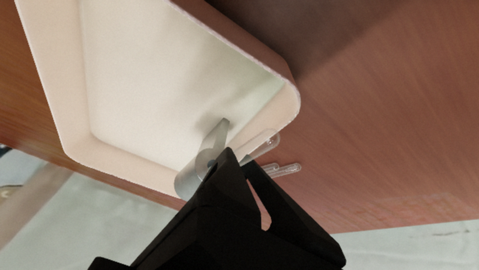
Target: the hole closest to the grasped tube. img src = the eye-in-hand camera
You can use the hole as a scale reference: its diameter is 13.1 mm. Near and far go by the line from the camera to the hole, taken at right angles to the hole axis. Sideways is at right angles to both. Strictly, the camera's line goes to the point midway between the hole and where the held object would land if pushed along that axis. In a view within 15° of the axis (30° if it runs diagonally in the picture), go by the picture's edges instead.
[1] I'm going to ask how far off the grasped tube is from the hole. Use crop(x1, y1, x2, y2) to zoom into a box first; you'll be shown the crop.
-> crop(160, 140, 260, 240)
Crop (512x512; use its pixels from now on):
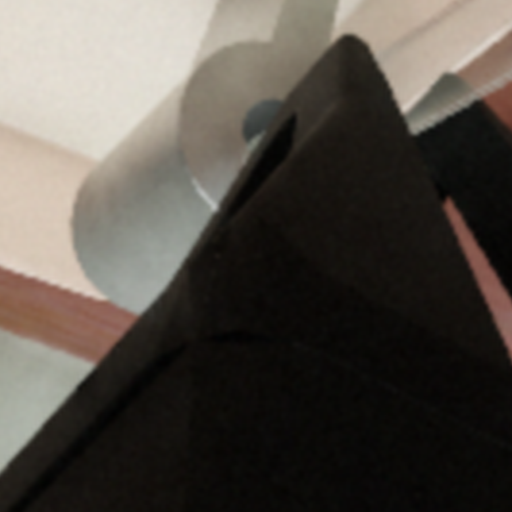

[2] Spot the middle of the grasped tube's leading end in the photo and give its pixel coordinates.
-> (276, 168)

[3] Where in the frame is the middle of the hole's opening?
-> (277, 134)

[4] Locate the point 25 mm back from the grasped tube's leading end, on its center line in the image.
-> (357, 118)

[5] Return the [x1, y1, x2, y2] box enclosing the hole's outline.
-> [242, 99, 310, 171]

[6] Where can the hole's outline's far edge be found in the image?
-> (302, 116)

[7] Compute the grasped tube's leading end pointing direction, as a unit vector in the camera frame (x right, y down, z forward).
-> [-0.55, 0.43, 0.72]

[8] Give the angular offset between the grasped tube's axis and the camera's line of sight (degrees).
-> 31

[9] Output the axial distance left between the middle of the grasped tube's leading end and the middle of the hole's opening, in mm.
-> 8.1

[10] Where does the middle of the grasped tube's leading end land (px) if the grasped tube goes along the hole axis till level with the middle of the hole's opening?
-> (252, 185)

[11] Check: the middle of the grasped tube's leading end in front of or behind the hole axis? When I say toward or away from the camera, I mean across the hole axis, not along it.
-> in front

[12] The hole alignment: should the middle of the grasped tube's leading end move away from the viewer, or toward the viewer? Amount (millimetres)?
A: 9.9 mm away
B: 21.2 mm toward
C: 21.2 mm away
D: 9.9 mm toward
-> A

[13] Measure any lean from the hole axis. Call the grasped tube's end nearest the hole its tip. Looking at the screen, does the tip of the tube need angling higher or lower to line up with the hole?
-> Lower

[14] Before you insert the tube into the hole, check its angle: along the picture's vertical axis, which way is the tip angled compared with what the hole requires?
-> Up

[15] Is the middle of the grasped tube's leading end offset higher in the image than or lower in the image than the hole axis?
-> lower

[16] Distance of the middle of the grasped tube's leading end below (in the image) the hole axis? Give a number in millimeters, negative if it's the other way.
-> 4.3

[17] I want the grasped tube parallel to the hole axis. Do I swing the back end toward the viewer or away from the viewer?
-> away

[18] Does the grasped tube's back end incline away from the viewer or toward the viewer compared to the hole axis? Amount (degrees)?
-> 4 deg toward

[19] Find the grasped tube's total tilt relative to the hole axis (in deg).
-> 4
